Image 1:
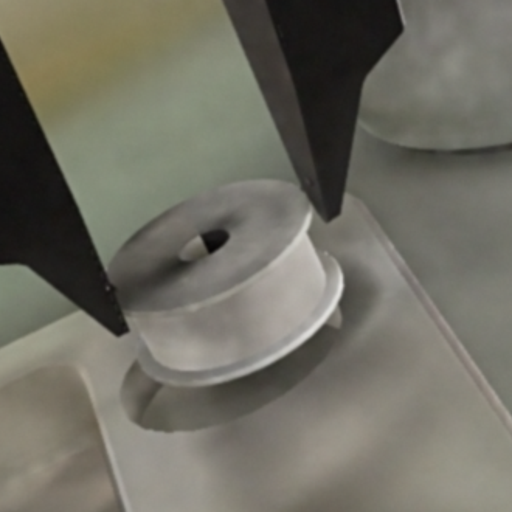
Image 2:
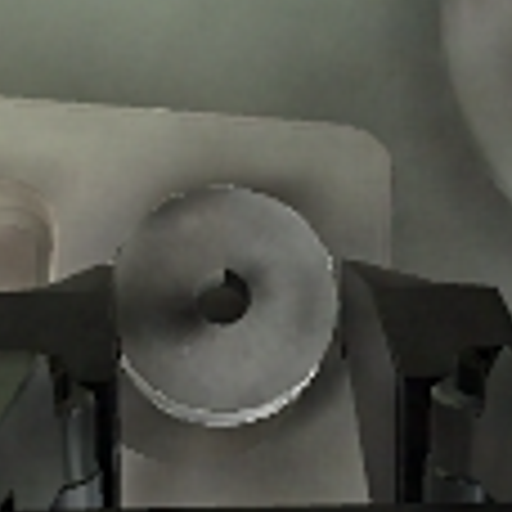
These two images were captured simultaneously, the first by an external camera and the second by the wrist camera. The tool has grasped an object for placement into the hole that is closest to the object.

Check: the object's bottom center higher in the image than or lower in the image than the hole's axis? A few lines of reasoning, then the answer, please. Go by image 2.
Bottom at [218, 314], hole at [189, 346]
Gap along the axis ≈ 1.8 mm
Pushed straight in, it lands at [218, 317]
Its miss has a component of 28.7 px toward the top of the picture
Scale that way ≈ 8.52 px/mm
Offset = 28.7 / 8.52 = 3.4 mm
Answer: higher

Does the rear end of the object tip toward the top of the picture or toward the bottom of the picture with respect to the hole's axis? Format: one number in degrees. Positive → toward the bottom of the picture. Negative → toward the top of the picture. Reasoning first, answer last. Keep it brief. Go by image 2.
Bottom at [218, 314]
10 mm back along its center line: [222, 298]
If it were straight, that would be at [223, 298]
The difference has a component of 0.6 px toward the bottom of the picture
At about 8.87 px/mm, that's 0.6 / 8.87 = 0.1 mm
Its rear end leans asin(0.1 / 10) = 1° that way, so its bottom points toward the top of the picture
Answer: 1

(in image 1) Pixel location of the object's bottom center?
[240, 318]

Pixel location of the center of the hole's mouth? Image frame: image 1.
[228, 355]

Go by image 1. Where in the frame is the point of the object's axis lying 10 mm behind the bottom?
[206, 248]

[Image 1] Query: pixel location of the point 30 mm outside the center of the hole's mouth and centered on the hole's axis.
[121, 135]

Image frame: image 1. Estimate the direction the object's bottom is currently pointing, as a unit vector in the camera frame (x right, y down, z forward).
[0.40, 0.78, 0.49]

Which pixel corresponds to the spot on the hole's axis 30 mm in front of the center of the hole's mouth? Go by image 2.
[199, 296]

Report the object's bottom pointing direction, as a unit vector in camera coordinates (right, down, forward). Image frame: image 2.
[0.00, 0.30, 0.95]

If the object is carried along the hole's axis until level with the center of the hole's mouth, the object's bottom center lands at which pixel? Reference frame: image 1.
[246, 330]
